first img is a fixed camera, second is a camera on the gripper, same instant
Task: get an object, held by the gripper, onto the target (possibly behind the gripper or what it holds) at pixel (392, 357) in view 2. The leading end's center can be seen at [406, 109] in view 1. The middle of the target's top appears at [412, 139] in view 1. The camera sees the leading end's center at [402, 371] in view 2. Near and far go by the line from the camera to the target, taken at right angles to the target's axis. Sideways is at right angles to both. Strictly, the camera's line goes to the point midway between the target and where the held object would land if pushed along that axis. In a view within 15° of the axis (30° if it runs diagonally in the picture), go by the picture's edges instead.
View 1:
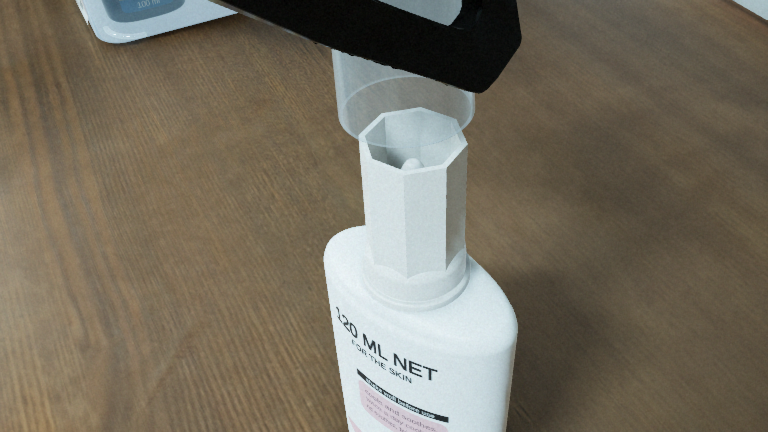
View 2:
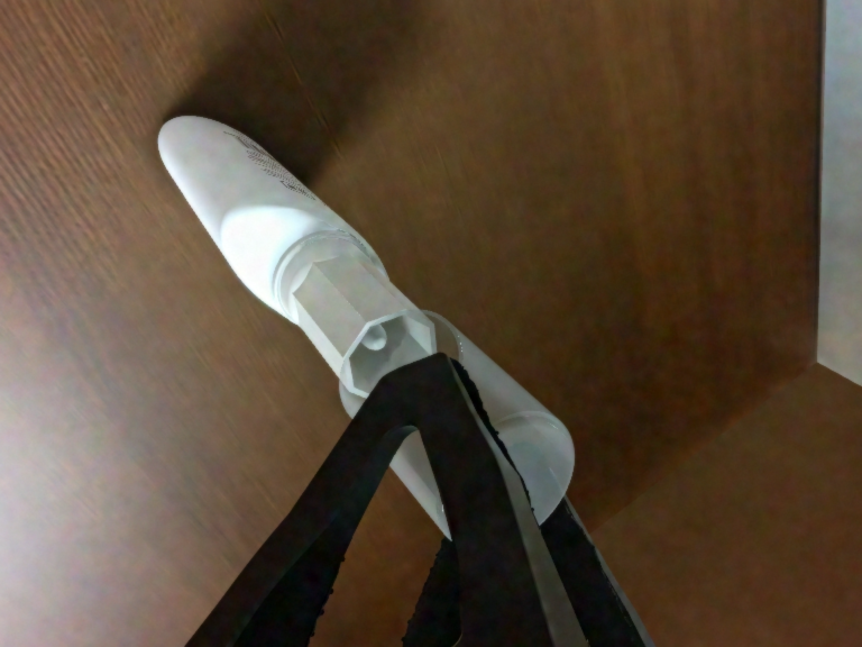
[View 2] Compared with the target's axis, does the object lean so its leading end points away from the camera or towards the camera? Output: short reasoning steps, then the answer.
If it were straight, the object would be seen about 43° from end-on
It's seen about 38° from end-on
Its rear end leans 43 - 38 = 5° towards the camera, so its leading end points away from the camera
So: away
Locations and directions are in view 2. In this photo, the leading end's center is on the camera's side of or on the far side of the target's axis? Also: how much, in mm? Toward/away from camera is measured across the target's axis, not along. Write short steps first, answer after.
View 2: leading end at [402, 371], target at [392, 357]
View 1: leading end at [406, 109], target at [412, 139]
Let g be the gap along the axis, d the offset away from view 2's camera, and s the offset to the right in view 2
s ≈ -0.3 mm
In view 2 it looks 4.2 mm out along the axis: 0.66 g + 0.75 d = 4.2
In view 1 it looks 6.9 mm out along the axis: 0.79 g - 0.48 d + 0.39 s = 6.9
Solving: g = 8.0 mm, d = -1.4 mm
So: 1.4 mm to the camera's side
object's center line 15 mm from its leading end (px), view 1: [402, 51]
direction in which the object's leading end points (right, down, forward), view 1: [0.07, 0.77, 0.63]
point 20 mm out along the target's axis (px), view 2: [431, 402]
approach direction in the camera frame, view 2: [-0.48, -0.46, 0.75]
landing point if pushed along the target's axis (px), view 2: [387, 354]
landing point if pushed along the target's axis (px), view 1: [407, 137]
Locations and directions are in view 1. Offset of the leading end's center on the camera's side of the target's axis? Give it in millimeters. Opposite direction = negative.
-1.0
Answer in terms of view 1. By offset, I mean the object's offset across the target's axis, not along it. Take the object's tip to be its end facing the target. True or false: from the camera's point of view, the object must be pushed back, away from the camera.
False
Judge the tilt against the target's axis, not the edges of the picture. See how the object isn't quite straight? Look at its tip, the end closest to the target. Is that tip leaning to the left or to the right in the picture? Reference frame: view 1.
Right
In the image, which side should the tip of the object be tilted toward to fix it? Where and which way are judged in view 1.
Left
